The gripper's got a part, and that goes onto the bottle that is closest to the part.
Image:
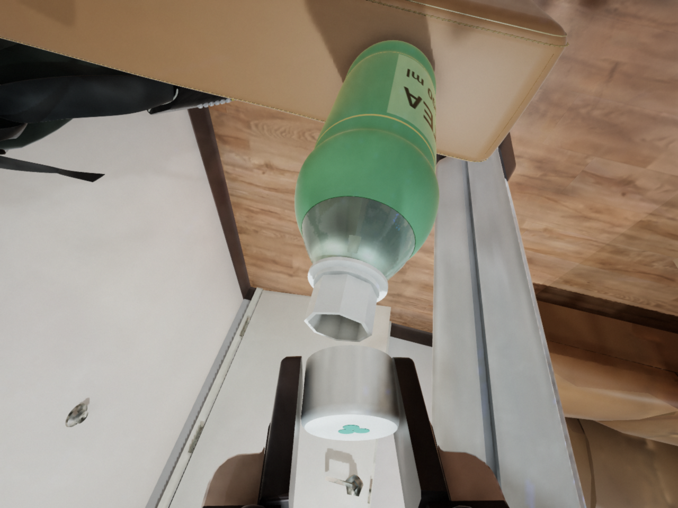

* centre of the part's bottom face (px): (349, 366)
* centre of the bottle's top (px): (337, 328)
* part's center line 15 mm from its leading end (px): (350, 414)
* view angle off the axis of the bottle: 67°
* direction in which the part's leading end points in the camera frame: [0.01, -0.71, 0.71]
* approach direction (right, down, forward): [0.21, -0.77, 0.60]
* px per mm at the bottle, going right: 2.8
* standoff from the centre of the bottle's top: 10.8 mm
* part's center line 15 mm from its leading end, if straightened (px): (340, 414)
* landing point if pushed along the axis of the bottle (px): (355, 336)
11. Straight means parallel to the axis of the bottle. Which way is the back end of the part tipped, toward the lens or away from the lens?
Toward the lens
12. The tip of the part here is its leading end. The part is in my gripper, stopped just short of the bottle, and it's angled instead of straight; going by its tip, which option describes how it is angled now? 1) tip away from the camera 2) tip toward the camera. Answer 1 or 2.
1
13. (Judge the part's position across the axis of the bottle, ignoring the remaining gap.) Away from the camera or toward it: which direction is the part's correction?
Toward the camera.
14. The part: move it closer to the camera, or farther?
Closer
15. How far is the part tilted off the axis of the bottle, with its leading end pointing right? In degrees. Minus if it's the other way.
-11
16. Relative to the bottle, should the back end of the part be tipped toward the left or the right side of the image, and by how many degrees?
Toward the left side, 11 degrees
